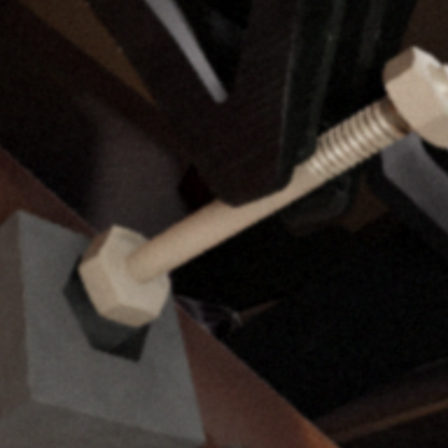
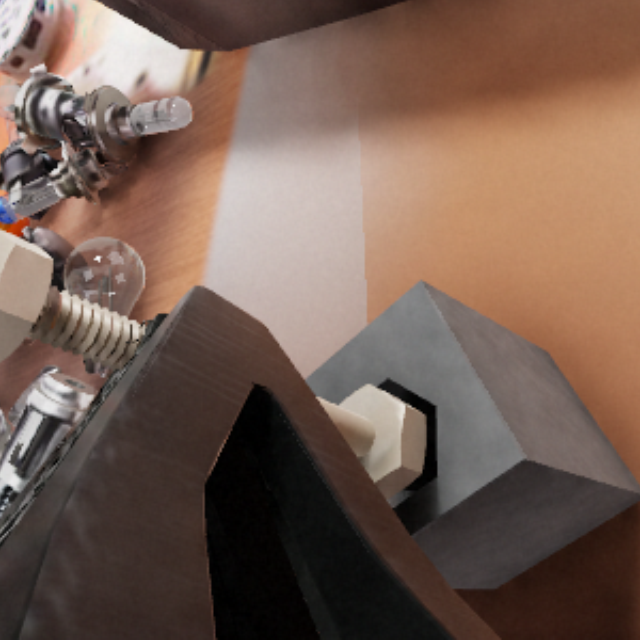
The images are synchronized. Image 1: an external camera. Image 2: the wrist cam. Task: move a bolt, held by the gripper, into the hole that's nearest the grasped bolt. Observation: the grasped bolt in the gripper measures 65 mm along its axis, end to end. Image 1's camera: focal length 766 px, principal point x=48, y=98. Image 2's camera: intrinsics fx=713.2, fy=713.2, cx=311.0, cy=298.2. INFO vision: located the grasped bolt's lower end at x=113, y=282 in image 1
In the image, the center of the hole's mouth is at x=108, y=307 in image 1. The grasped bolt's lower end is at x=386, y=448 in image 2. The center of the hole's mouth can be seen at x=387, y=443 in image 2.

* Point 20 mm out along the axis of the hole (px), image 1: x=186, y=249
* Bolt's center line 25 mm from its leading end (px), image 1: x=218, y=221
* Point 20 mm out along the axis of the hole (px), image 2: x=303, y=421
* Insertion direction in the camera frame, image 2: [0.65, 0.29, 0.70]
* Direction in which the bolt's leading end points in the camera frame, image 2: [0.68, 0.37, 0.63]
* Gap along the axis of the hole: 4 mm
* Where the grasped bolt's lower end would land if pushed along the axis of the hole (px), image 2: x=400, y=451
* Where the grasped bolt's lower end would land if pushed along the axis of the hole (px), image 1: x=100, y=292
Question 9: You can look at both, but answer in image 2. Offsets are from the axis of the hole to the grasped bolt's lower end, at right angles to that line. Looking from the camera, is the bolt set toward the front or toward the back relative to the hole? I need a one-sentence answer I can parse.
It is set toward the front.
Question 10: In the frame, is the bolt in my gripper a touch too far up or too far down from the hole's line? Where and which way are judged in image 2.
down
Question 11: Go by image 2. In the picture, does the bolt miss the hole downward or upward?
It misses downward in the picture.
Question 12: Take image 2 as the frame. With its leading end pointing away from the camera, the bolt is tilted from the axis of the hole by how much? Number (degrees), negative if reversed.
-4
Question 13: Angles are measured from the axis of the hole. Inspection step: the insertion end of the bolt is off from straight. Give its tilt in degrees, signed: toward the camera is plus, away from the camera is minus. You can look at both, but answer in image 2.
4°
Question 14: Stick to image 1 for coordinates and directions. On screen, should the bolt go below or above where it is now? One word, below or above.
below
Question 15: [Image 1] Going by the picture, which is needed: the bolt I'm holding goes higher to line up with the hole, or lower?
lower
